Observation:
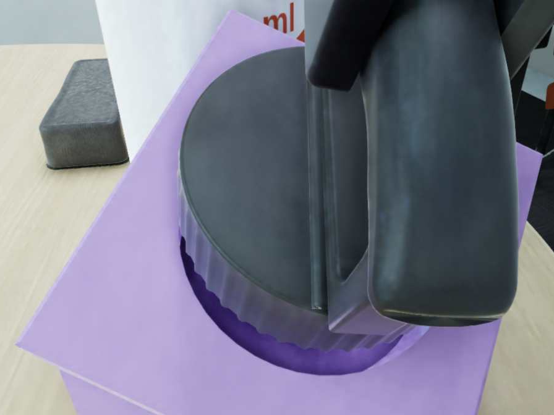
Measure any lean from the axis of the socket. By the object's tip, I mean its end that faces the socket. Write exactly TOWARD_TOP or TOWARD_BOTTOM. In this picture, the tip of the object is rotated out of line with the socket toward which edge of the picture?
TOWARD_BOTTOM

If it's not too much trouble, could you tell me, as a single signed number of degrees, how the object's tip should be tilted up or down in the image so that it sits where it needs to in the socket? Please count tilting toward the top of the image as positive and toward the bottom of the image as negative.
+8°

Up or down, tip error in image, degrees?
Down 8°

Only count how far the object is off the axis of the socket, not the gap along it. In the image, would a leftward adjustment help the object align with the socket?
No

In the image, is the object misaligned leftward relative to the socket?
Yes

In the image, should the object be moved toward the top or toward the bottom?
Bottom

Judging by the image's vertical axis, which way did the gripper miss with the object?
Up

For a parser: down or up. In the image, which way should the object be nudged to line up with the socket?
down
